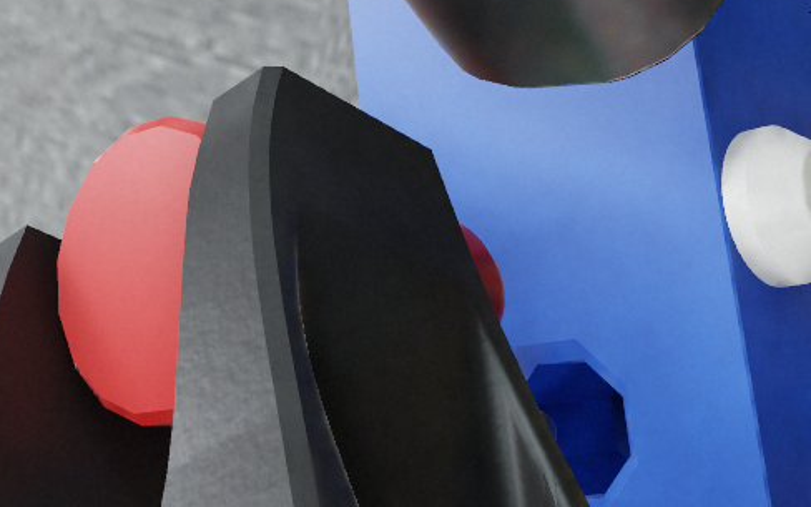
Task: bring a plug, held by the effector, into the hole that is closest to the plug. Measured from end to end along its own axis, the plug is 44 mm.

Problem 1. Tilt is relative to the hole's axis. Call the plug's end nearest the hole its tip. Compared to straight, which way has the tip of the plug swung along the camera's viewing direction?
Away from the camera

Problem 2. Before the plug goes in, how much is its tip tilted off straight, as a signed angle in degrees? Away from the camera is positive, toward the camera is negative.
+4°

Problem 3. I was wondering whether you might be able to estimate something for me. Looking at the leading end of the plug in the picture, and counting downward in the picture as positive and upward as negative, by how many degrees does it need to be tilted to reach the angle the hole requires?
-3°

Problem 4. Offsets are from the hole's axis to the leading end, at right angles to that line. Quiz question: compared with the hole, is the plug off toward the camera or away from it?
Toward it

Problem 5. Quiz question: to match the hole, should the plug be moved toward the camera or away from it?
Away from it

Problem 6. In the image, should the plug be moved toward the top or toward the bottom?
Bottom

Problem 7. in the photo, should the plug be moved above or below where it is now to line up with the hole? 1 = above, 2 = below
2
